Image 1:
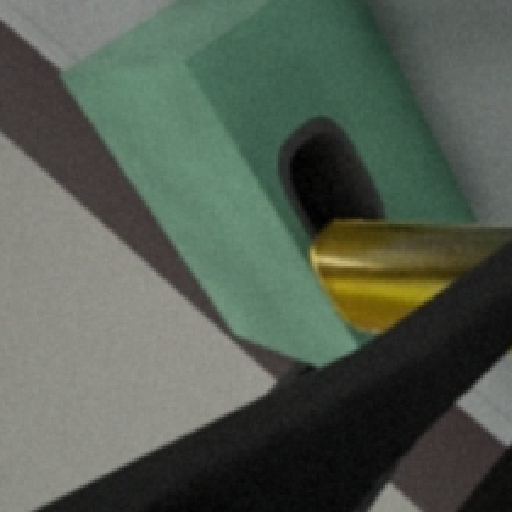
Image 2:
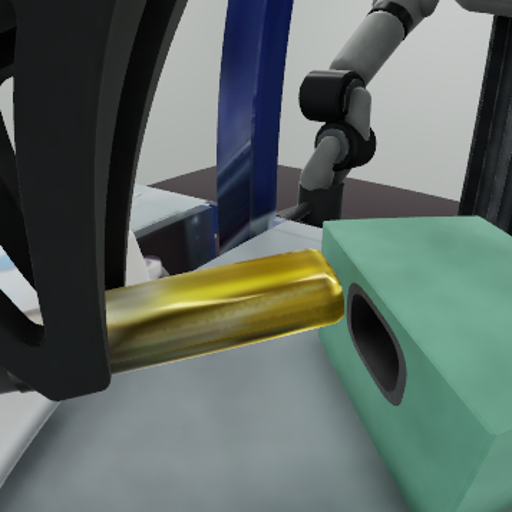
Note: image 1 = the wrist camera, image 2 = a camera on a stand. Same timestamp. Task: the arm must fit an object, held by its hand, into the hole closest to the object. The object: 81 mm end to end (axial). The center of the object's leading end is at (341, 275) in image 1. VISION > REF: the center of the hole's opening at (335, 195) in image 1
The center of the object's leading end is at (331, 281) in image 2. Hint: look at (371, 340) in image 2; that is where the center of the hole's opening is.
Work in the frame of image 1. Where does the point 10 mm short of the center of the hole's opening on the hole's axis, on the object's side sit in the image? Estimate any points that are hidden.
(369, 199)

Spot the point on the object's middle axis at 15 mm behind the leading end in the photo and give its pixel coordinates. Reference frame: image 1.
(403, 281)

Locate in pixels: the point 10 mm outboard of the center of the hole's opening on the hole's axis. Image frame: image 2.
(327, 348)

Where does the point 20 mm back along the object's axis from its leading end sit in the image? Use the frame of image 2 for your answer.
(237, 301)

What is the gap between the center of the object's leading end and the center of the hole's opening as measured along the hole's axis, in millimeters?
6.8

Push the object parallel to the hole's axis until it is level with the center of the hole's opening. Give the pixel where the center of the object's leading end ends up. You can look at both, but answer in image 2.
(361, 277)

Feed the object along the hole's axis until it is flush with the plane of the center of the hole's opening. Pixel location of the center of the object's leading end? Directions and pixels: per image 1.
(317, 269)

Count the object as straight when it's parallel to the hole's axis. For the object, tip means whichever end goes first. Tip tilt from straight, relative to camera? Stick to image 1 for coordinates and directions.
4° toward the camera.

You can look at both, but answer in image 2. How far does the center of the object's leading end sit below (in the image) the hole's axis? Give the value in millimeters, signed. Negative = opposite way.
-13.8

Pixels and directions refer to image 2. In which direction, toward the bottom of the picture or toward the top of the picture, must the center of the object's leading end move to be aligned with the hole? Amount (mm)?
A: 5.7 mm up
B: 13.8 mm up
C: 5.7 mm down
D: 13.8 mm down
D
